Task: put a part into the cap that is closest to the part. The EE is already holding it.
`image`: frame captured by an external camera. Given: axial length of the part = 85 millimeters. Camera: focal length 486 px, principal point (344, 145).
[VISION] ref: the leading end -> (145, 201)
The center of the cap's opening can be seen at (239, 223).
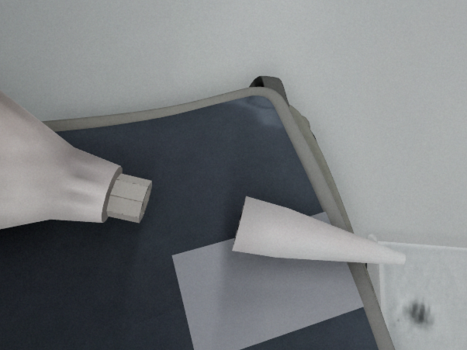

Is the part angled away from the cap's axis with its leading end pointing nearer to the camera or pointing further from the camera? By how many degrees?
2° further
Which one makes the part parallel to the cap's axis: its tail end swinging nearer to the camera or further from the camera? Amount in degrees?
2° further
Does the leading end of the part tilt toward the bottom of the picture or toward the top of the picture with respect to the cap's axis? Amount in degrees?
0°
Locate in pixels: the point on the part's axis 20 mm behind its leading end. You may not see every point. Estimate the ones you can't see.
(68, 184)
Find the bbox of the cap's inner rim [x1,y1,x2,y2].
[233, 200, 244, 246]
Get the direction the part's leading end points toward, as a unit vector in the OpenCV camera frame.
[0.94, 0.26, 0.23]
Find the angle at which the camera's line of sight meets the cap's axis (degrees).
89
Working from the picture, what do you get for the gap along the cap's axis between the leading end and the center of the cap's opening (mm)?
26.1
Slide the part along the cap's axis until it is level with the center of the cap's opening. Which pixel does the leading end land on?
(239, 222)
